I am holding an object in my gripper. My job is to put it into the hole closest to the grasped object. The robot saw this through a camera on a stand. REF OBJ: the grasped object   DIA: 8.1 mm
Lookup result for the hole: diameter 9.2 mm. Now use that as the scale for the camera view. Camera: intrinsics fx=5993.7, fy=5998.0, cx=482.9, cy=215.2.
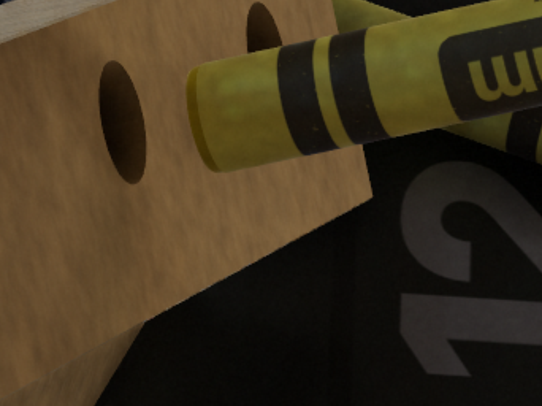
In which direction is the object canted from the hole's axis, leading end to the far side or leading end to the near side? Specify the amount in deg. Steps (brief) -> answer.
If it were straight, the object would be seen about 71° from end-on
It's seen about 75° from end-on
Its tail end leans 75 - 71 = 4° to the far side, so its leading end points to the near side
Final answer: 4° to the near side
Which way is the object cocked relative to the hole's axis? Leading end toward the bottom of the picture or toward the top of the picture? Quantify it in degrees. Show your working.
Leading end at (202, 120)
20 mm back along its center line: (464, 64)
If it were straight, that would be at (461, 72)
The difference has a component of 7.7 px toward the top of the picture
At about 13.93 px/mm, that's 7.7 / 13.93 = 0.6 mm
Its tail end leans asin(0.6 / 20) = 2° that way, so its leading end points toward the bottom of the picture
Final answer: 2° down
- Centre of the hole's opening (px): (122, 122)
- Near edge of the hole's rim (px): (101, 126)
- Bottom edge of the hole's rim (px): (134, 184)
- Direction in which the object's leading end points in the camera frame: [-0.95, 0.20, 0.22]
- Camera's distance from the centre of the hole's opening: 43.8 cm
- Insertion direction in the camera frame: [-0.94, 0.17, 0.28]
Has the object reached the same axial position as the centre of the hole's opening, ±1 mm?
No
